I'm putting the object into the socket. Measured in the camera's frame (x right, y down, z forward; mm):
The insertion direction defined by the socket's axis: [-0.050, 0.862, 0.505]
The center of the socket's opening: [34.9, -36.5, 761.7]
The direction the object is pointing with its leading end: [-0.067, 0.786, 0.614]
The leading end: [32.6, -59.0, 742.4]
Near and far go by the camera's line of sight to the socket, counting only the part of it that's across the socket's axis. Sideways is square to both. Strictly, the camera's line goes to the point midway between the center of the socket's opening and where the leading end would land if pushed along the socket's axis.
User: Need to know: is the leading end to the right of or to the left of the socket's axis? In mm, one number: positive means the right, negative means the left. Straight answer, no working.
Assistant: -3

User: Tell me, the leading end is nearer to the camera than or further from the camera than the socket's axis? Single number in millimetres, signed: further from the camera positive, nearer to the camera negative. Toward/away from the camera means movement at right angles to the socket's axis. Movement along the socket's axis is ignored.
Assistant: -6

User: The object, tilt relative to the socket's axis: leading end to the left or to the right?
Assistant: Left

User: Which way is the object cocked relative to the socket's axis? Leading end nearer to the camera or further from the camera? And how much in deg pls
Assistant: 8 degrees further
